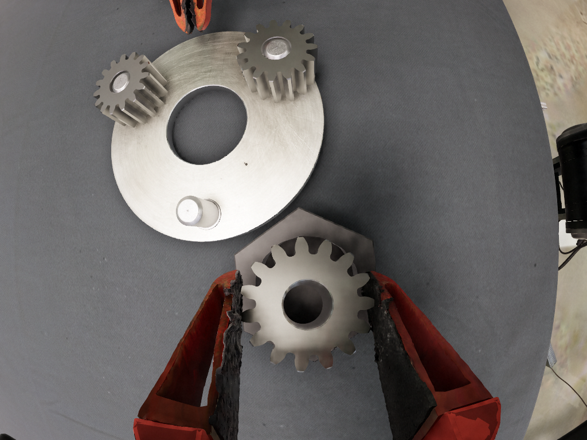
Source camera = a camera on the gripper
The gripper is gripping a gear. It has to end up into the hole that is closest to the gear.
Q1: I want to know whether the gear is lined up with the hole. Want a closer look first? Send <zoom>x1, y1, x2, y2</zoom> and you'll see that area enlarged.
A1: <zoom>250, 200, 450, 400</zoom>
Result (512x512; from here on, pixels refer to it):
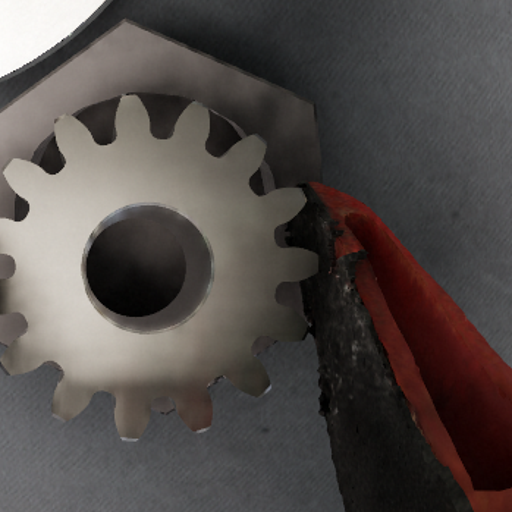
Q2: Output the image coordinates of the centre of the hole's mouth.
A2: (147, 226)
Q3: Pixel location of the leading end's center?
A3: (136, 267)
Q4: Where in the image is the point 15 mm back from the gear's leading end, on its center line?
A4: (142, 267)
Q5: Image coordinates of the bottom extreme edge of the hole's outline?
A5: (146, 353)
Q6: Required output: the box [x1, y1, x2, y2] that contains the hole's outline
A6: [14, 92, 281, 352]
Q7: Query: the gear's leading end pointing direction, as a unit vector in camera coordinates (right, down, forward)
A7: [-0.03, 0.28, 0.96]
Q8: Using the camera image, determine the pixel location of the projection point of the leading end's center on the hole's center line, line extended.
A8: (146, 238)
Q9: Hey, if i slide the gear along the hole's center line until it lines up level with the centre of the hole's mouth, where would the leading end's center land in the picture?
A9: (137, 253)
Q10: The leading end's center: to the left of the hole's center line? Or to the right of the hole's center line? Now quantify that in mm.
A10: Left, 1.6 mm
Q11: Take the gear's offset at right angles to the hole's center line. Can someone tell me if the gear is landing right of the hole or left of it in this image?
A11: It's landing left of it.
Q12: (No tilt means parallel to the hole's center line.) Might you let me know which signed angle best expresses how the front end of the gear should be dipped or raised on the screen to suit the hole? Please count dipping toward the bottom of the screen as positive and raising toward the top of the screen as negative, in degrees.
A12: -13°
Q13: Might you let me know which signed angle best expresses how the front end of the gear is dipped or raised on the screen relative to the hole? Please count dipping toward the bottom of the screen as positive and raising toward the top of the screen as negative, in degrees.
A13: +13°
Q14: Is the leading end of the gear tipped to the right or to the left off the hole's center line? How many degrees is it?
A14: Left, 4°
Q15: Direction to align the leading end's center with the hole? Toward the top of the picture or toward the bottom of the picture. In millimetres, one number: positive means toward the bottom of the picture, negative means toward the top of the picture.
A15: -4.5
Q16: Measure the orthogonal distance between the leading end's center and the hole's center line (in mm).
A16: 4.8 mm
